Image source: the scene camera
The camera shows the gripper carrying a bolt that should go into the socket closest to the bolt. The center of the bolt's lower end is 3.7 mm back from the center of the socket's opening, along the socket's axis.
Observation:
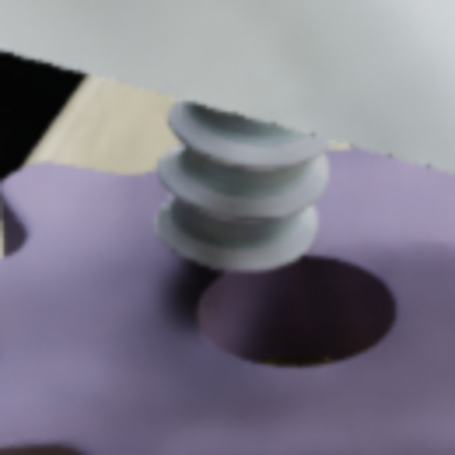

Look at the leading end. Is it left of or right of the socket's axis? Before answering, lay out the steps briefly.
Leading end at x=232, y=238, socket at x=296, y=308
Gap along the axis ≈ 3.7 mm
Pushed straight in, it lands at x=233, y=284
Its miss has a component of 62.3 px left
Scale that way ≈ 14.76 px/mm
Offset = 62.3 / 14.76 = 4.2 mm
Answer: left
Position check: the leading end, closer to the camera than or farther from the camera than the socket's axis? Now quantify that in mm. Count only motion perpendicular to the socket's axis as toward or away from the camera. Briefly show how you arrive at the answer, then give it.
Leading end at x=232, y=238, socket at x=296, y=308
Gap along the axis ≈ 3.7 mm
Pushed straight in, it lands at x=233, y=284
Its miss has a component of 26.2 px farther from the camera
Scale that way ≈ 8.27 px/mm
Offset = 26.2 / 8.27 = 3.2 mm
Answer: farther, 3.2 mm
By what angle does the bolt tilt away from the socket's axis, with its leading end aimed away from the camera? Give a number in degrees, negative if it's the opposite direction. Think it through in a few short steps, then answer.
If it were straight, the bolt would be seen about 57° from end-on
It's seen about 60° from end-on
Its rear end leans 60 - 57 = 3° farther from the camera, so its leading end points closer to the camera
Answer: -3
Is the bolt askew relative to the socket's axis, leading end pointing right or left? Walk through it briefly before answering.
Leading end at x=232, y=238
10 mm back along its center line: x=259, y=110
If it were straight, that would be at x=228, y=111
The difference has a component of 31.1 px right
At about 14.99 px/mm, that's 31.1 / 14.99 = 2.1 mm
Its rear end leans asin(2.1 / 10) = 12° that way, so its leading end points left
Answer: left
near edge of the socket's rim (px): x=299, y=366
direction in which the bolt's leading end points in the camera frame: [-0.17, 0.90, 0.40]
